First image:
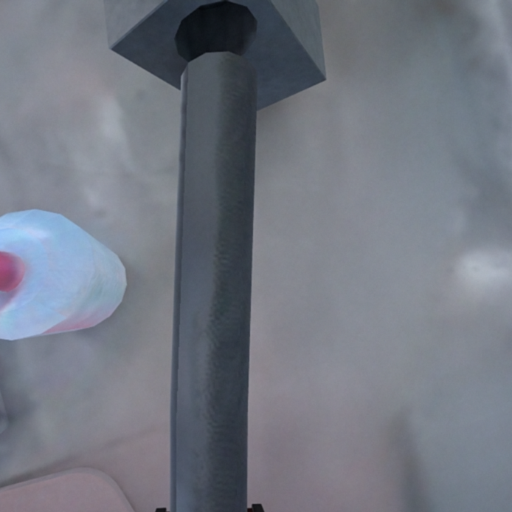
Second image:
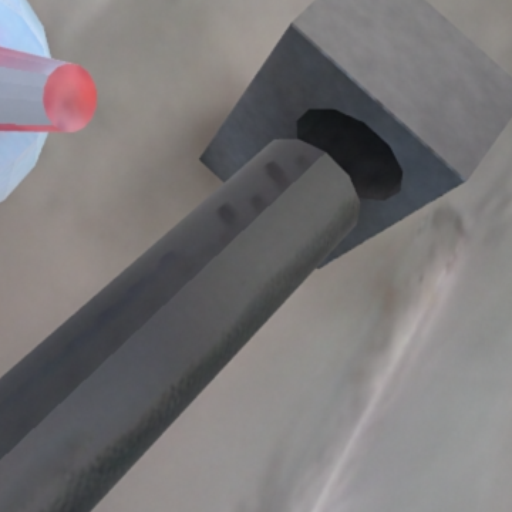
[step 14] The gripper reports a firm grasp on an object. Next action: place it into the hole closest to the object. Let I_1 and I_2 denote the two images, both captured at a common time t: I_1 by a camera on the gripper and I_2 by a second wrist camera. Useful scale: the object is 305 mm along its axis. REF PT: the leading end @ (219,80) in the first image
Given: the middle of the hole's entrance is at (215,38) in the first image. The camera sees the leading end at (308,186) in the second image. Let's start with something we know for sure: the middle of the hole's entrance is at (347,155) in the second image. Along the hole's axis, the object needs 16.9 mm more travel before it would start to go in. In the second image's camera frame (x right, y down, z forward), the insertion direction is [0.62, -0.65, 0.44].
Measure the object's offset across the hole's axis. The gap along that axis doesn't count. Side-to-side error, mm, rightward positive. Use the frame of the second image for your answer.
-3.0 mm
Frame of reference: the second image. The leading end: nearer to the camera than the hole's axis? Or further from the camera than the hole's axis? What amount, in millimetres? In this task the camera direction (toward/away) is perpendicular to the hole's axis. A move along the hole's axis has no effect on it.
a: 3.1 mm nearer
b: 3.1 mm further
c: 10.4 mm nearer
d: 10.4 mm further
b
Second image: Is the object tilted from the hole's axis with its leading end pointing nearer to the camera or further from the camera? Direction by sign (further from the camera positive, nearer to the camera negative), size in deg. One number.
7
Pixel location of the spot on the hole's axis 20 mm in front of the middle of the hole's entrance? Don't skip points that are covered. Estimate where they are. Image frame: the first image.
(220,81)
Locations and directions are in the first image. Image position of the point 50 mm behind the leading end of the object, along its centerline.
(217,183)
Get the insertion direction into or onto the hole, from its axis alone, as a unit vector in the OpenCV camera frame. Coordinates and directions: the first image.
[-0.11, -0.99, 0.01]
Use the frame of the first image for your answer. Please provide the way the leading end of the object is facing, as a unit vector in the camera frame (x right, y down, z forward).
[0.02, -1.00, 0.07]
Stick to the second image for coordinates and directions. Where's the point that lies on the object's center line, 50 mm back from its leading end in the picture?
(212,281)
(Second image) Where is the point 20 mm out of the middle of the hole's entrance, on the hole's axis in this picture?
(314,194)
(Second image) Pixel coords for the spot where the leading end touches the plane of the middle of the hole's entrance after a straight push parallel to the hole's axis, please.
(336,154)
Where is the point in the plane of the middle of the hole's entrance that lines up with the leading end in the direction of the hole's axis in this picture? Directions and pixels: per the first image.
(215,45)
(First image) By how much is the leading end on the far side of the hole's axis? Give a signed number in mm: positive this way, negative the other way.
4.2
